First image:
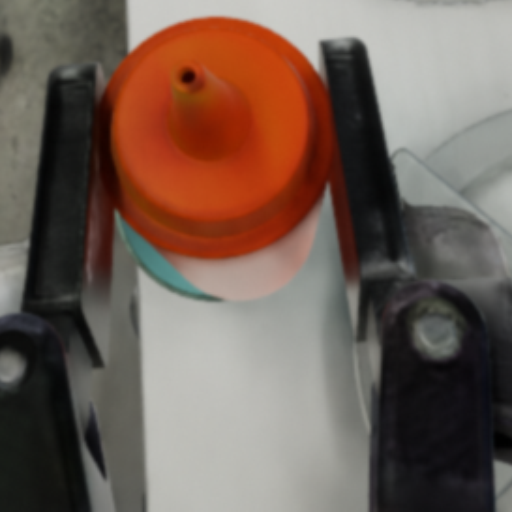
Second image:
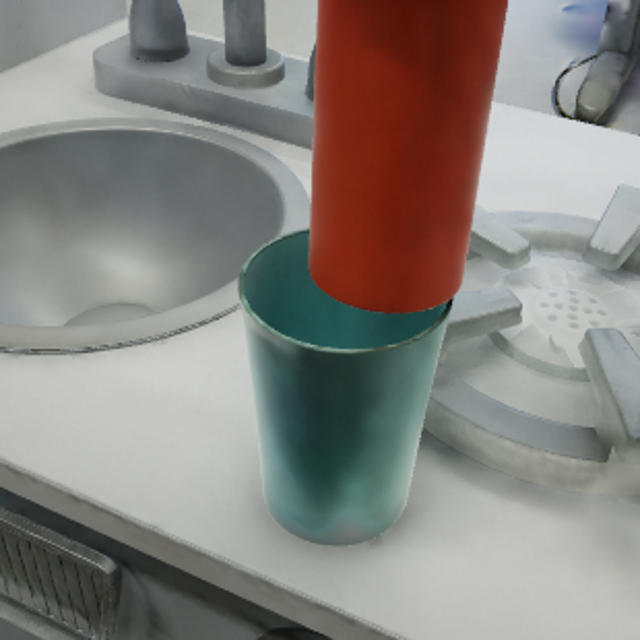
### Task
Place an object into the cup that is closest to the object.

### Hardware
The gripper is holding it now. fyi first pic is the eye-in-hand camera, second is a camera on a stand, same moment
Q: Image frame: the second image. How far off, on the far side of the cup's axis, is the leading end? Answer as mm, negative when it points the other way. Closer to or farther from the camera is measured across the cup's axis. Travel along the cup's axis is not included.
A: 2
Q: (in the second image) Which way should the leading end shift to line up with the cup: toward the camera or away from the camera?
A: Toward
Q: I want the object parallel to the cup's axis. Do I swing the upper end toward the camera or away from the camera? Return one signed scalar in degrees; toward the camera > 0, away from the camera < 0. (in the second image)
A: 4
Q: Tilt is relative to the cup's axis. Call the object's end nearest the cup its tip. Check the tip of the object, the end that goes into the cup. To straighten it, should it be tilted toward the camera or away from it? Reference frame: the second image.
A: Away from it
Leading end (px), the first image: [238, 218]
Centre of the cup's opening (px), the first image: [215, 189]
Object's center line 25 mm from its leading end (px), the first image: [233, 199]
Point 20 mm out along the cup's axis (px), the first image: [203, 174]
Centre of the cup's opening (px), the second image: [346, 282]
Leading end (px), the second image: [385, 272]
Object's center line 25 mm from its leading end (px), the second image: [395, 167]
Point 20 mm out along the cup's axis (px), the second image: [351, 203]
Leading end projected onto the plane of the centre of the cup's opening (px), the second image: [385, 279]
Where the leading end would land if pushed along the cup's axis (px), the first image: [239, 219]
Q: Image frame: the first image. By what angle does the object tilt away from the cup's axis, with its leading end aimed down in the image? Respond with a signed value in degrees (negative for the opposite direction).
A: 1
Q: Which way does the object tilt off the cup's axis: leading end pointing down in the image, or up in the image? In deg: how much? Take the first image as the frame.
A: Down, 1 deg
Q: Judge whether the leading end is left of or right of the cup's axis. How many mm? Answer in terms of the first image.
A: Right, 5 mm
